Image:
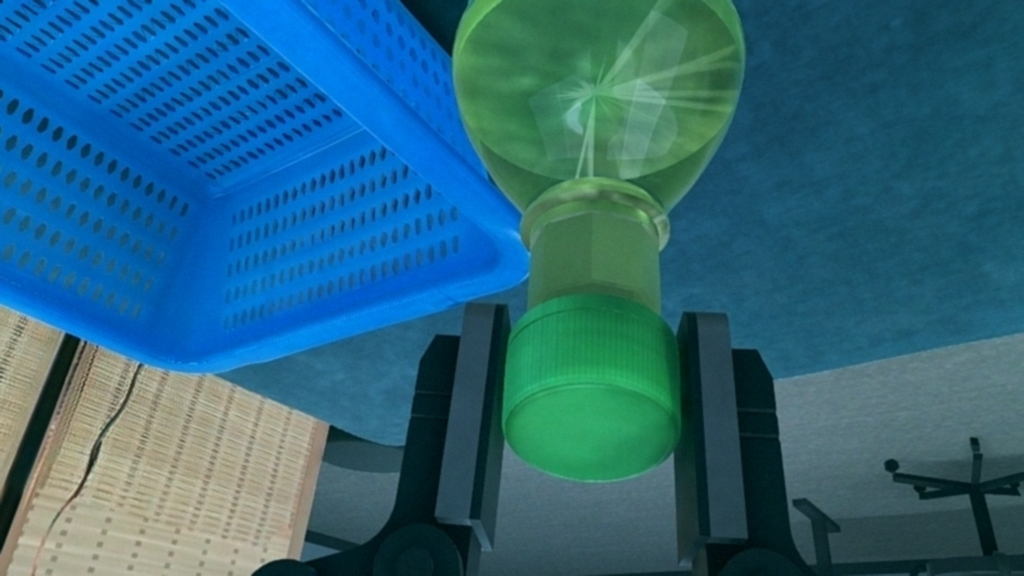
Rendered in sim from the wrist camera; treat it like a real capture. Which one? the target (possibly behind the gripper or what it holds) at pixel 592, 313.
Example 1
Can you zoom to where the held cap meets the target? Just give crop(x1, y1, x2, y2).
crop(400, 216, 760, 576)
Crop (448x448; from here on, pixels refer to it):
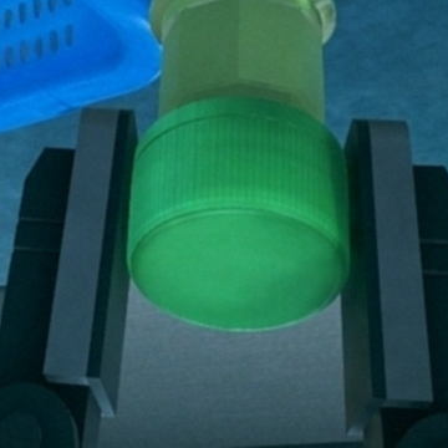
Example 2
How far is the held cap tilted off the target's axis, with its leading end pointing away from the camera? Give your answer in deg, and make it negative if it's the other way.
15.3
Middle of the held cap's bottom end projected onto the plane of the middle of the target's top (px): (239, 112)
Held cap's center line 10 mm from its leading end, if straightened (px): (238, 234)
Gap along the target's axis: 9.5 mm
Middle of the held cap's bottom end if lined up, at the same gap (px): (239, 178)
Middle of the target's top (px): (239, 121)
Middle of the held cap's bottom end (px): (238, 169)
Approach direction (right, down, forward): [0.06, -0.86, 0.50]
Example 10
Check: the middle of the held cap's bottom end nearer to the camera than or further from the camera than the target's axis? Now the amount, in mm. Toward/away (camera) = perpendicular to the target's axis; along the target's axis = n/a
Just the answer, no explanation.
2.9 mm nearer
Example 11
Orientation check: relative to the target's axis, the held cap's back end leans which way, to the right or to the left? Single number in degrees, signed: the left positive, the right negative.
0.5
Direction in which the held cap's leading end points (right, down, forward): [0.09, -0.70, 0.71]
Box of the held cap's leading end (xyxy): [133, 95, 346, 233]
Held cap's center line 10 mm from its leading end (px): (237, 225)
